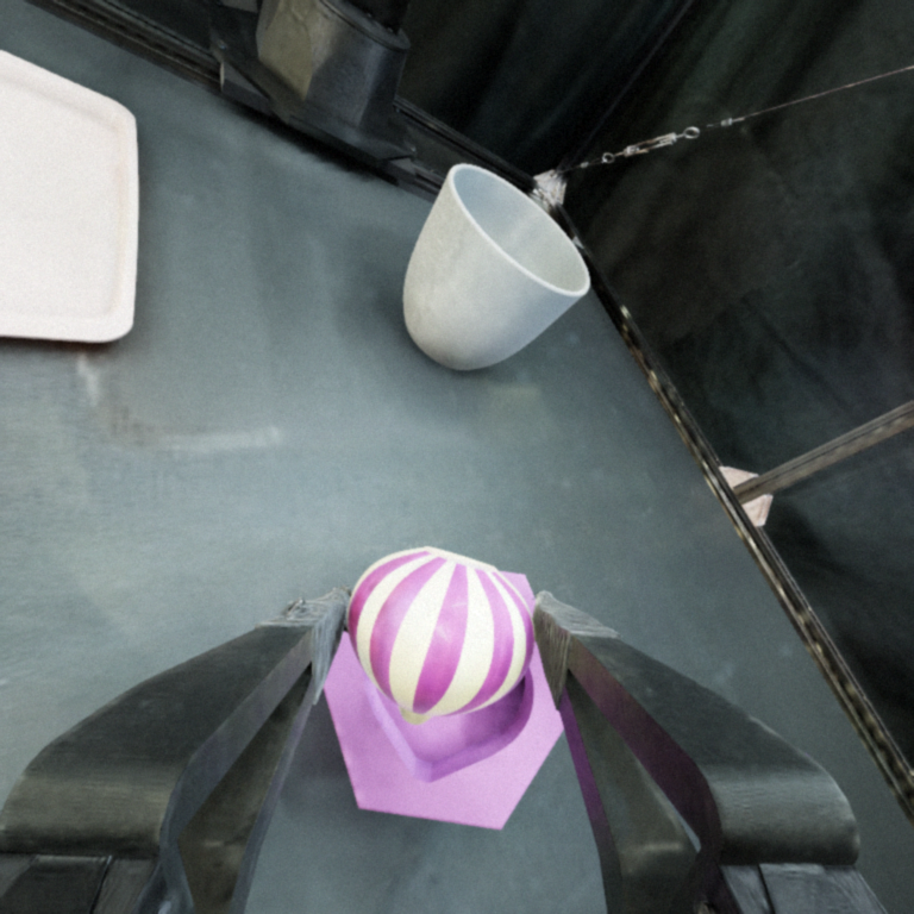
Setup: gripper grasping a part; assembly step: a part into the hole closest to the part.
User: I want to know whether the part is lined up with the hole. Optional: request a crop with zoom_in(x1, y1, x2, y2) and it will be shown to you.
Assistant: zoom_in(250, 374, 790, 914)
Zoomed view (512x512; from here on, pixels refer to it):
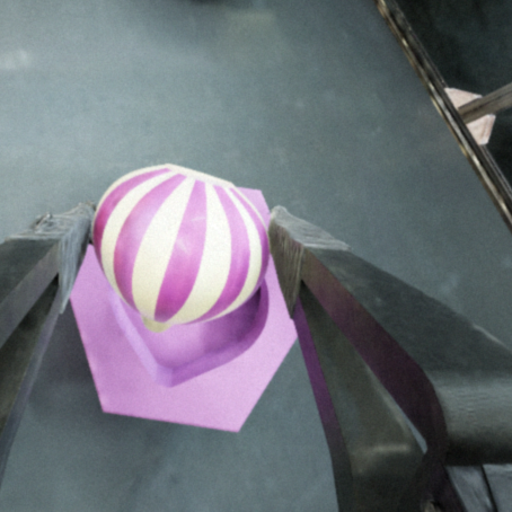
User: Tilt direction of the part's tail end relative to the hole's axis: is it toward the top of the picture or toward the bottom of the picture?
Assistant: down
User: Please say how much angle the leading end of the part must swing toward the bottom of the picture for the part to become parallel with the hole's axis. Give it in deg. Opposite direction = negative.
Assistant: 11
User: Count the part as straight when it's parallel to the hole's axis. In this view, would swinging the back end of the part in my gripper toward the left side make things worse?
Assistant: No
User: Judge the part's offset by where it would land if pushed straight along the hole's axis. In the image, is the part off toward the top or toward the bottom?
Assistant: Top
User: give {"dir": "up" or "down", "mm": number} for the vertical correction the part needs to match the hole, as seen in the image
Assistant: {"dir": "down", "mm": 22}
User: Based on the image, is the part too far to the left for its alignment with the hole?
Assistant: Yes
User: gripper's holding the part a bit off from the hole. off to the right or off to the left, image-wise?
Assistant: to the left
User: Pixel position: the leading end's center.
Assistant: (180, 237)
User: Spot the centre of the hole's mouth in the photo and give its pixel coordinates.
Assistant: (187, 293)
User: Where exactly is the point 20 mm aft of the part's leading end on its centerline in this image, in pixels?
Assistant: (181, 257)
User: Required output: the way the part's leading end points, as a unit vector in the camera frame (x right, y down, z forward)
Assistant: [-0.06, 0.09, 0.99]
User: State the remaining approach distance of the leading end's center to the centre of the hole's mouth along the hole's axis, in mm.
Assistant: Unclear when looking along the axis: about 14 to 33 mm. A side view would help.
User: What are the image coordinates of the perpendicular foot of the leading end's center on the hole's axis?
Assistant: (187, 313)
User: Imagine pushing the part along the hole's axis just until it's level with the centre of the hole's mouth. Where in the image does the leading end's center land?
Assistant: (180, 231)
